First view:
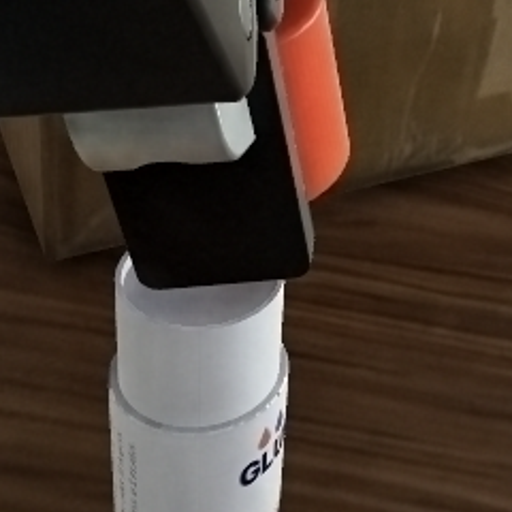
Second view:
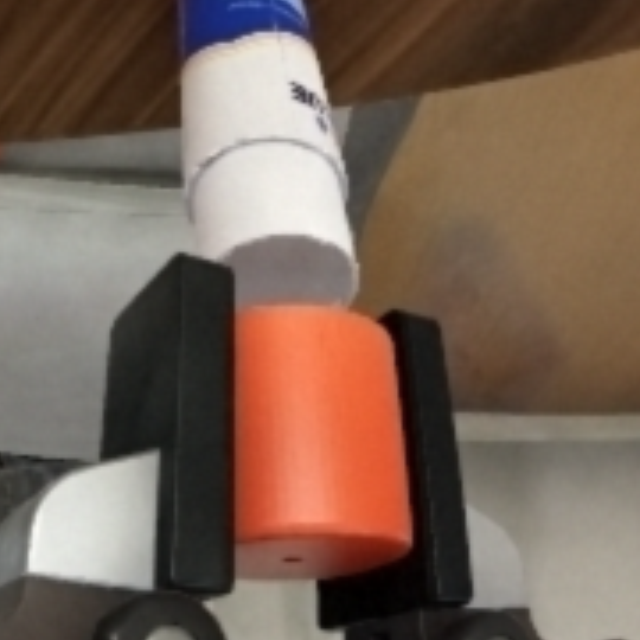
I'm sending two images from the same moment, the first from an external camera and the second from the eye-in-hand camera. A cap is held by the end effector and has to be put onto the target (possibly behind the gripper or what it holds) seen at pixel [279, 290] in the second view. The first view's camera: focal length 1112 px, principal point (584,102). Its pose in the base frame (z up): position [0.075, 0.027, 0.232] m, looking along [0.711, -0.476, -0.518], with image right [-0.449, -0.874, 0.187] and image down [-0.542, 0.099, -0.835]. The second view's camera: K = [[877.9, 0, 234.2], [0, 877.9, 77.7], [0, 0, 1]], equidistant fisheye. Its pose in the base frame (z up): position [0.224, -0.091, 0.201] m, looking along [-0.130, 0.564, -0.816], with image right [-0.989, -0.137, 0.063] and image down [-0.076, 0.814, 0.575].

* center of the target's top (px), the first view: (201,272)
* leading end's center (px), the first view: (253,159)
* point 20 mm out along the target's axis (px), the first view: (203,160)
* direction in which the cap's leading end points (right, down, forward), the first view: [0.00, 0.81, 0.59]
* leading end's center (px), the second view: (283,355)
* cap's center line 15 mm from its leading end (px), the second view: (289,470)
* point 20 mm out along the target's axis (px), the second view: (294,407)
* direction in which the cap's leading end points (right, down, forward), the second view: [-0.02, -0.72, 0.69]
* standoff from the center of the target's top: 17.2 mm
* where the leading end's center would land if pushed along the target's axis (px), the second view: (270,254)
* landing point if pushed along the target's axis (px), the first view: (249,253)
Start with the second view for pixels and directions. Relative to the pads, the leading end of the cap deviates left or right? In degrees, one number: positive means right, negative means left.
-0.9
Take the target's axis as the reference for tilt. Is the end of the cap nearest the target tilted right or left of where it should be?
right
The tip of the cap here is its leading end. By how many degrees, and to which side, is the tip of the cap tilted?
4.0° to the right
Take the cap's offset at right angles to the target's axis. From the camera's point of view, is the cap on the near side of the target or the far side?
The near side.
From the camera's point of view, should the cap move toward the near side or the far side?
Toward the far side.
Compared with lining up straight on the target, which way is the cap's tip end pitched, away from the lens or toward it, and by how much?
Toward the lens, 10.9°
